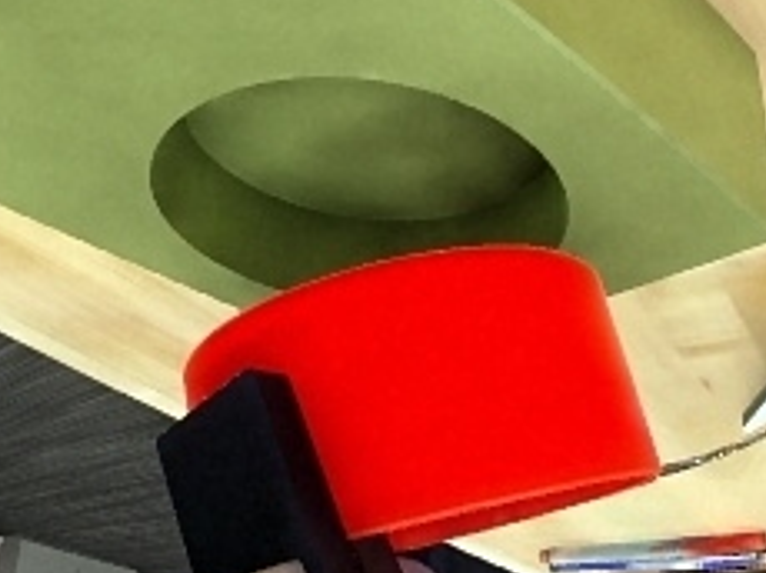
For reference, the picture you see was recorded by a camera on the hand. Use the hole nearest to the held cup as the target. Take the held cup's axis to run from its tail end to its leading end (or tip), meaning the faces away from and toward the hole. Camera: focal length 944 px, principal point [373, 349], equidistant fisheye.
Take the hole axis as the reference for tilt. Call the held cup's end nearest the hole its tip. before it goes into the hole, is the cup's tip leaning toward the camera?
yes

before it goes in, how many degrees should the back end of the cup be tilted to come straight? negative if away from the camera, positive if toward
+8°

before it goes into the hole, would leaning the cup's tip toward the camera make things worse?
yes

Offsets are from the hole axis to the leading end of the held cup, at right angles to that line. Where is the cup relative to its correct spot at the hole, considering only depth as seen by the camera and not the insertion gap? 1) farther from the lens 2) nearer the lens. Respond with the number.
1

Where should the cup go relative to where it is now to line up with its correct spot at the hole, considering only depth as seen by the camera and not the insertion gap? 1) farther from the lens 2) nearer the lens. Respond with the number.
2

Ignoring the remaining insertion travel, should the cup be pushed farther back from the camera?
No.

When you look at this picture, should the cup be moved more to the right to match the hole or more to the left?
left

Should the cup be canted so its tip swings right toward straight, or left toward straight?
Right

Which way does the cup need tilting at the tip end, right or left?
Right
